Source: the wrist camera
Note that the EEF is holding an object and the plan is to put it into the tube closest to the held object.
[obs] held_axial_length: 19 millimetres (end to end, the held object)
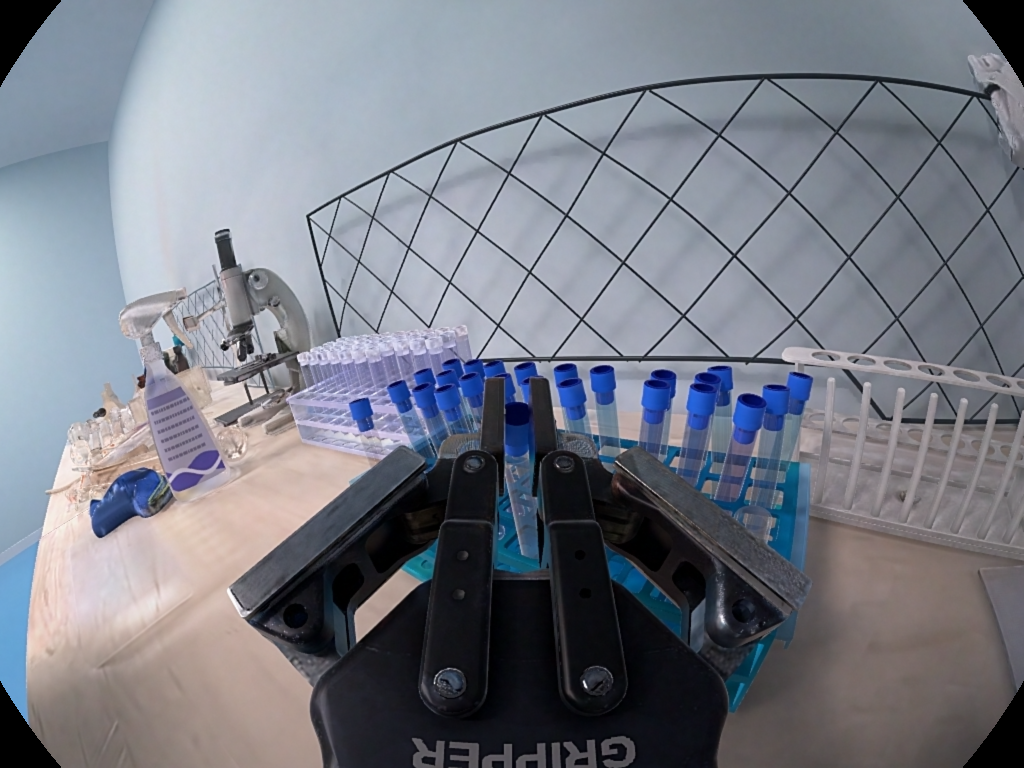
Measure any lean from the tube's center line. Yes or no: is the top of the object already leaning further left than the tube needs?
no

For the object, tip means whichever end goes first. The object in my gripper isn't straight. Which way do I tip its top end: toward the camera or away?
Away from the camera.

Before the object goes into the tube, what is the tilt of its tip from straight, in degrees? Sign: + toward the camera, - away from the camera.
-19.6°

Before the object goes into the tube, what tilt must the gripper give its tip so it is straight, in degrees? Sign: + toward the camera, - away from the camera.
+19.6°
